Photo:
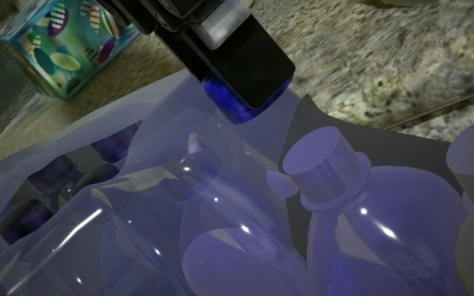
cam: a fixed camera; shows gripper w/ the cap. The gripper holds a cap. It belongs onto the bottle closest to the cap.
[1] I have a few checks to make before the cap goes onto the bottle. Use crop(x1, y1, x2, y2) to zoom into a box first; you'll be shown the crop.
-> crop(140, 0, 350, 210)
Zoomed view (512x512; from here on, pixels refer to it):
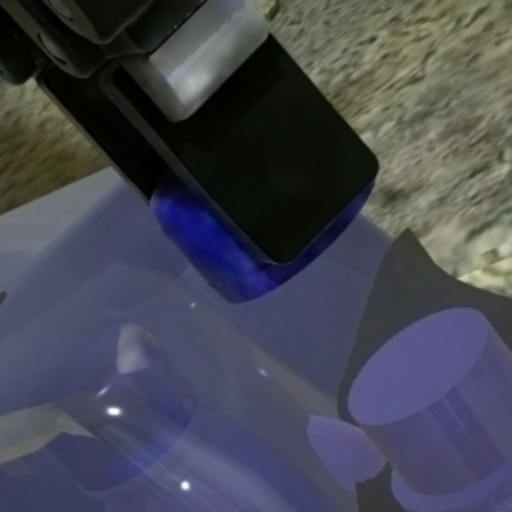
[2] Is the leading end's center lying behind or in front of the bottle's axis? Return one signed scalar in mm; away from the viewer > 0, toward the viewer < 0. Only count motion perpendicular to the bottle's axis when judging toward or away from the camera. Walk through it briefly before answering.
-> Leading end at [298, 232], bottle at [416, 364]
Gap along the axis ≈ 28.1 mm
Pushed straight on, it lands at [398, 362]
Its miss has a component of 12.8 px away from the viewer
Scale that way ≈ 2.89 px/mm
Offset = 12.8 / 2.89 = 4.4 mm
=> 4.4
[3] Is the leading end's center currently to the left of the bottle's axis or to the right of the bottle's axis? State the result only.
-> Left
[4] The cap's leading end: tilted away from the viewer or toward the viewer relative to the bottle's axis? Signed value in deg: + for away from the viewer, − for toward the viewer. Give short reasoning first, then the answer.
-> If it were straight, the cap would be seen about 68° from end-on
It's seen about 73° from end-on
Its tail end leans 73 - 68 = 5° away from the viewer, so its leading end points toward the viewer
=> -5
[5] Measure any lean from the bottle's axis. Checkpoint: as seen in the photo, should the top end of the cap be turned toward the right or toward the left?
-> right
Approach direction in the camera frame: [0.58, 0.71, 0.40]
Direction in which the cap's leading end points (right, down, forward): [0.65, 0.69, 0.33]
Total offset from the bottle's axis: 4.9 mm
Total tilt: 6 degrees
